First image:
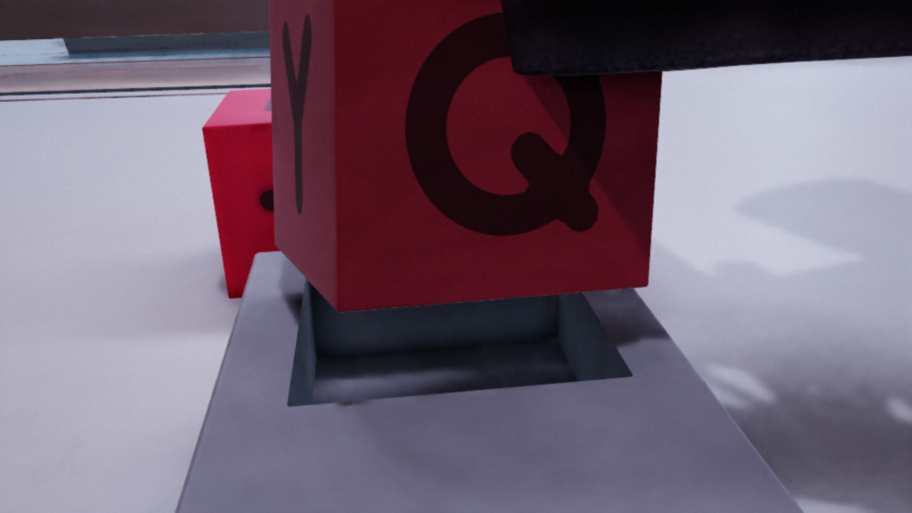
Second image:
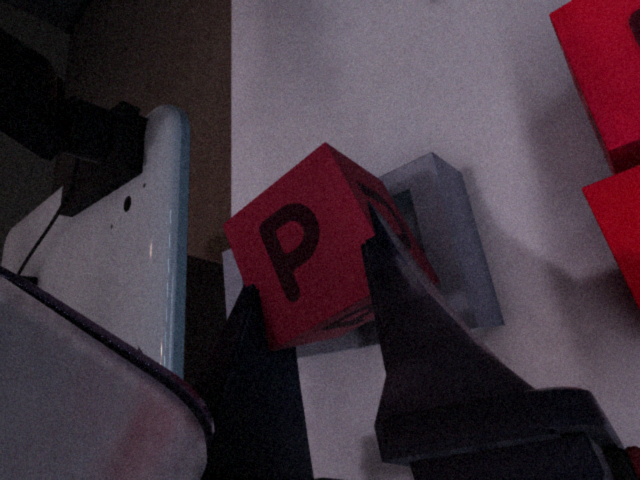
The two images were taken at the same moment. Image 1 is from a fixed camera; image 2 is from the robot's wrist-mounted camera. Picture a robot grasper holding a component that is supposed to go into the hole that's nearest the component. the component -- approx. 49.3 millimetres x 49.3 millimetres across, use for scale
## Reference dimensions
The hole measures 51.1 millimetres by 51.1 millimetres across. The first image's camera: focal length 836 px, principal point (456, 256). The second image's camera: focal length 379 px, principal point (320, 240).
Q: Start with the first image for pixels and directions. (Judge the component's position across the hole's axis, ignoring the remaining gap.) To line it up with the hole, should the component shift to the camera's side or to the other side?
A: the camera's side

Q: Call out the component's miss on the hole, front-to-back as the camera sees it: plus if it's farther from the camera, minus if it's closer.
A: +0.7 mm

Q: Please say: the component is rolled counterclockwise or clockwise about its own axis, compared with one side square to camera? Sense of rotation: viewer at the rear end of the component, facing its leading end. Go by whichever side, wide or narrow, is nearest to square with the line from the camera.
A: counterclockwise

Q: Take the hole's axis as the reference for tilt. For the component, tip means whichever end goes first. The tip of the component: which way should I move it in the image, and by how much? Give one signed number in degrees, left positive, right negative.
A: -3.4°

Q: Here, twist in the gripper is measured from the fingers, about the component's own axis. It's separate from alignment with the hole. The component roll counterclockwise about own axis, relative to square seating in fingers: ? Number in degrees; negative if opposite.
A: 8.5

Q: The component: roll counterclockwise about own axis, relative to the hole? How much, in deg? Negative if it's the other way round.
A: 15.4

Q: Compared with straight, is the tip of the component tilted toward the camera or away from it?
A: The tip is tilted 10.1° toward the camera.

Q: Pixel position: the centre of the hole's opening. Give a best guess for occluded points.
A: (446, 316)

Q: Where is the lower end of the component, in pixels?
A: (444, 264)

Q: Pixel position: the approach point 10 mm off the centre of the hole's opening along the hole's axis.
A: (444, 262)

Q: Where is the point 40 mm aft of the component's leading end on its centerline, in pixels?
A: (448, 22)

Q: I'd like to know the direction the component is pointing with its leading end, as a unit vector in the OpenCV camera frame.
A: [-0.02, 0.98, 0.20]

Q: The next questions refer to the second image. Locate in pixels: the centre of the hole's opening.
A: (371, 261)

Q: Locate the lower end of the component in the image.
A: (360, 259)

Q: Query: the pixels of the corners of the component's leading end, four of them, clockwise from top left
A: (296, 240), (381, 180), (441, 282), (340, 337)

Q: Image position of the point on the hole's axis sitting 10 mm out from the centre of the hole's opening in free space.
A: (358, 259)

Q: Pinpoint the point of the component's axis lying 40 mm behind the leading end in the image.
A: (312, 250)

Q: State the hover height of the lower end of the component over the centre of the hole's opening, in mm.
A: 9.3 mm

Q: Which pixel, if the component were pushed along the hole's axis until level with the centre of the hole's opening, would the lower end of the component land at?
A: (372, 261)

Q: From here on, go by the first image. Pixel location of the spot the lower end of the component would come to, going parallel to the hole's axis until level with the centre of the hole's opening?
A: (446, 314)
